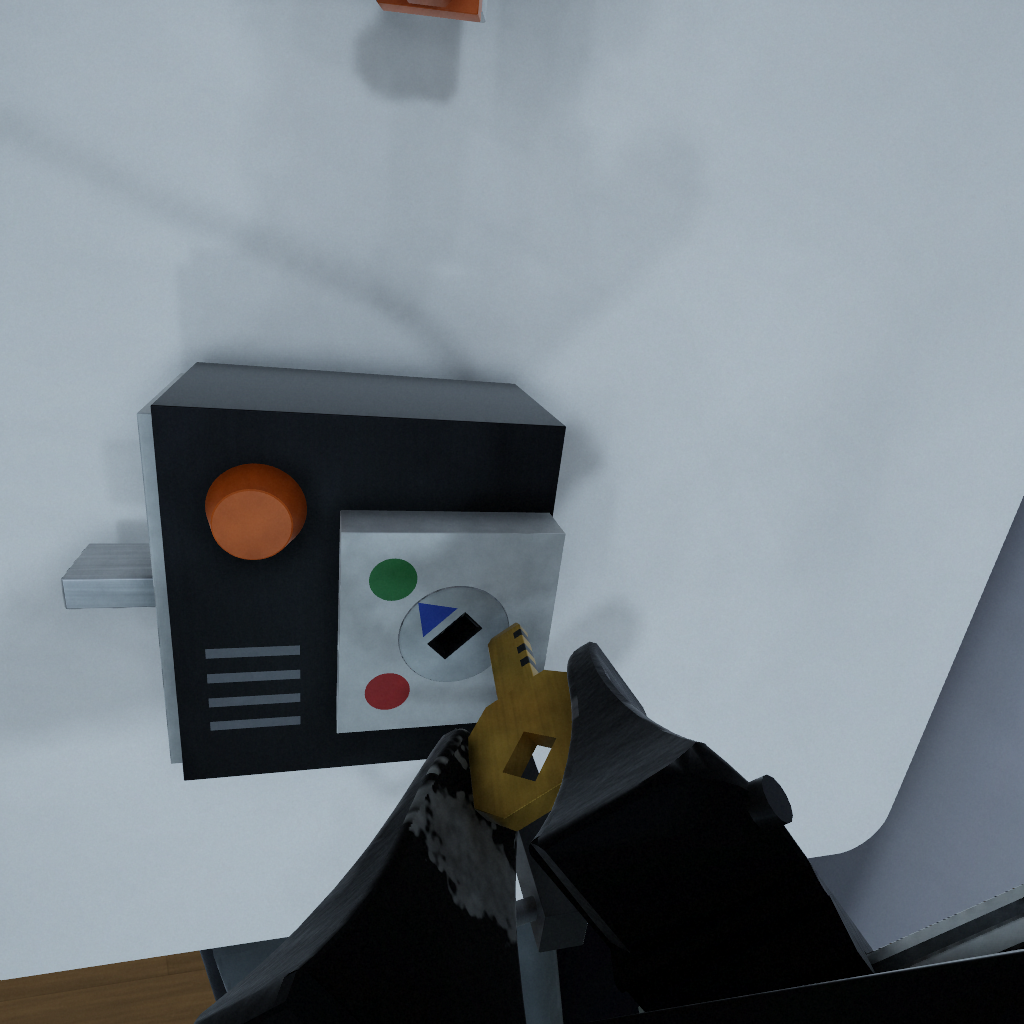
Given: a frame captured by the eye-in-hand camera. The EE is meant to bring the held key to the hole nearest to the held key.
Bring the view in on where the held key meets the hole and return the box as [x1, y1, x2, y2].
[370, 570, 560, 760]
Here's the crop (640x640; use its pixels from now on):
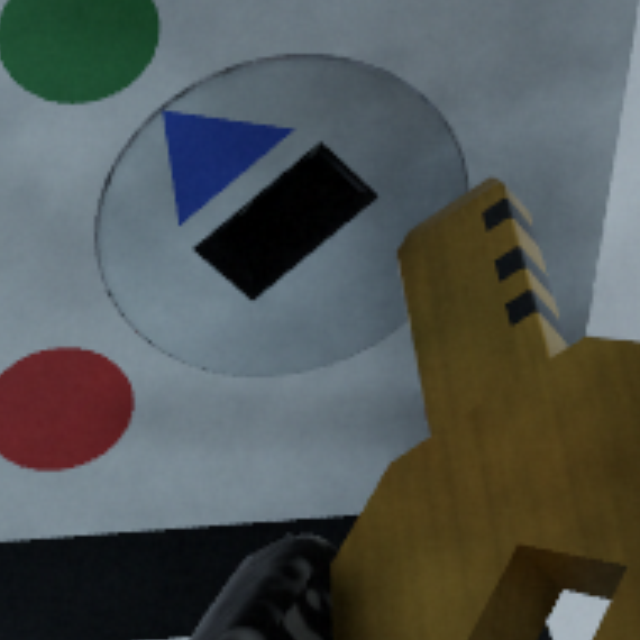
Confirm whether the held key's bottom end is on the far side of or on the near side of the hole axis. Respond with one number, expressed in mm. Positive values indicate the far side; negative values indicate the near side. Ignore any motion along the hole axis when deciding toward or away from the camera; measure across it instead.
-0.6
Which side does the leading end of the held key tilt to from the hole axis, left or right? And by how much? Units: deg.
right, 5.9°
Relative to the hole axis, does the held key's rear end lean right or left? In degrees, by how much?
left, 5.9°
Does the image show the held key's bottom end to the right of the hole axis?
yes
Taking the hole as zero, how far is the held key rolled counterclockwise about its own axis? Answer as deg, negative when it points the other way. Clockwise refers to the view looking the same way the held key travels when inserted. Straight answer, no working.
-3.3
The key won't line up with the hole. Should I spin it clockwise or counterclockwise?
Spin it 3.3° counterclockwise.
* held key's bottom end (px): [457, 210]
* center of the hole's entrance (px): [286, 222]
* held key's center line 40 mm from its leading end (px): [548, 597]
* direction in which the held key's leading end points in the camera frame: [-0.15, -0.42, 0.90]
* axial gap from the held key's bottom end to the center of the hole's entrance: 7.5 mm
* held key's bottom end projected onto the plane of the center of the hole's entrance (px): [435, 159]
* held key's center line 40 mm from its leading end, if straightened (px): [612, 573]
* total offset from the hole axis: 12.8 mm
